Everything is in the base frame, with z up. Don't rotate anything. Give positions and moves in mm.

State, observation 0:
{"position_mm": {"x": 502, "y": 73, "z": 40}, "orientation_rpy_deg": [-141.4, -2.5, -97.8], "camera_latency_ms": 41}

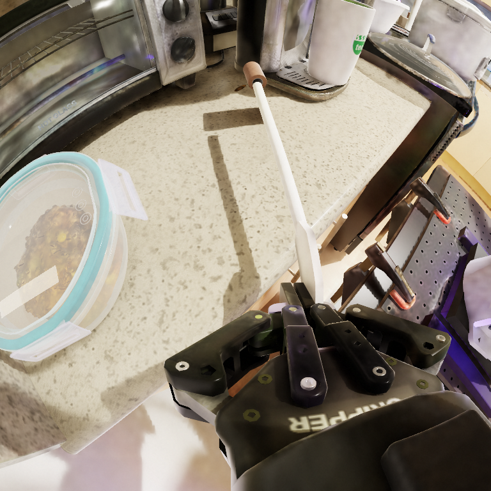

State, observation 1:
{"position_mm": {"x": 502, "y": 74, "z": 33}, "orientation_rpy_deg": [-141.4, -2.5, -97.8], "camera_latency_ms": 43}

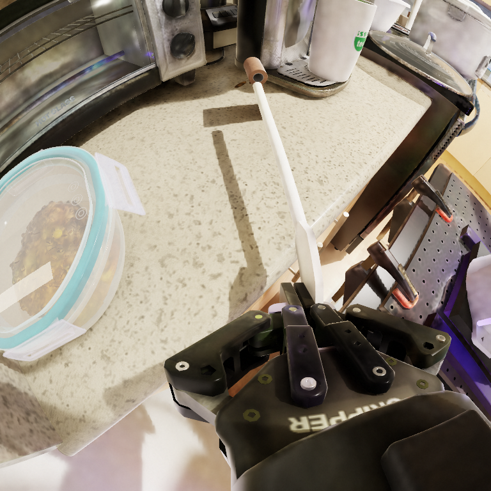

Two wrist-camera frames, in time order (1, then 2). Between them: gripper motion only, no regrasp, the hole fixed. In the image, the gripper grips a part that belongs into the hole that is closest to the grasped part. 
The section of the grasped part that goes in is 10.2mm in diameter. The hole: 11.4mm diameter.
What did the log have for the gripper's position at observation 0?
{"x": 502, "y": 73, "z": 40}

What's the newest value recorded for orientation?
[-141.4, -2.5, -97.8]

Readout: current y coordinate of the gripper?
74 mm

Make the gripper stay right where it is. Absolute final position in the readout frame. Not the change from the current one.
{"x": 502, "y": 74, "z": 33}
